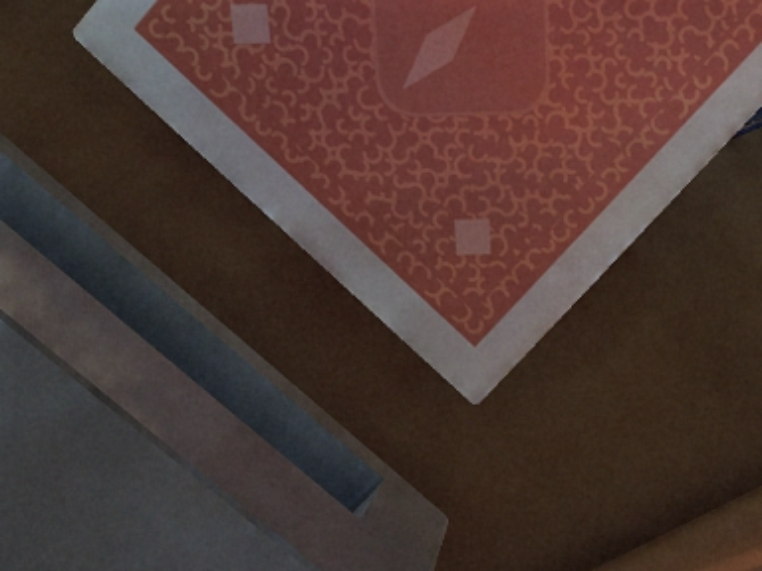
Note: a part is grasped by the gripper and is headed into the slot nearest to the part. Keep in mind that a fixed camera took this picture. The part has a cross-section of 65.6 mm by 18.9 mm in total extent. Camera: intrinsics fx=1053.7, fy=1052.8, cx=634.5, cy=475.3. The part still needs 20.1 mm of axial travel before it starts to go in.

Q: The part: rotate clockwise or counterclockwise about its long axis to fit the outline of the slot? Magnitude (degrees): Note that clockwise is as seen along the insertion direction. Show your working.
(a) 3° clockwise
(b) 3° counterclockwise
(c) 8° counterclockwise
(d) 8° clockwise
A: Across its leading end, its midline runs from (103, 45) to (482, 397)
Matched to the slot, that would run from (97, 43) to (484, 395)
So it's rolled about 3° clockwise
Final answer: b
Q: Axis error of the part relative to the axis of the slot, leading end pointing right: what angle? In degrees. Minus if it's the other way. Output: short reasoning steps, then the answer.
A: Leading end at (301, 228)
30 mm back along its center line: (451, 58)
If it were straight, that would be at (451, 59)
The difference has a component of 0.4 px left
At about 8.28 px/mm, that's 0.4 / 8.28 = 0.0 mm
Its tail end leans asin(0.0 / 30) = 0° that way
Final answer: 0
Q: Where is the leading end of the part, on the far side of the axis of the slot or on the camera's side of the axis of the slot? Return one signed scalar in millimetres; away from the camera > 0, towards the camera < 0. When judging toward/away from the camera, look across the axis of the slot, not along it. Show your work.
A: Leading end at (301, 228), slot at (170, 327)
Gap along the axis ≈ 20.1 mm
Pushed straight in, it lands at (204, 337)
Its miss has a component of 12.6 px away from the camera
Scale that way ≈ 2.23 px/mm
Offset = 12.6 / 2.23 = 5.7 mm
Final answer: +5.7
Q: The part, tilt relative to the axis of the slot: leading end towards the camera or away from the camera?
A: away
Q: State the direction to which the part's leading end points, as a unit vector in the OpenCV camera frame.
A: [-0.70, 0.70, 0.15]
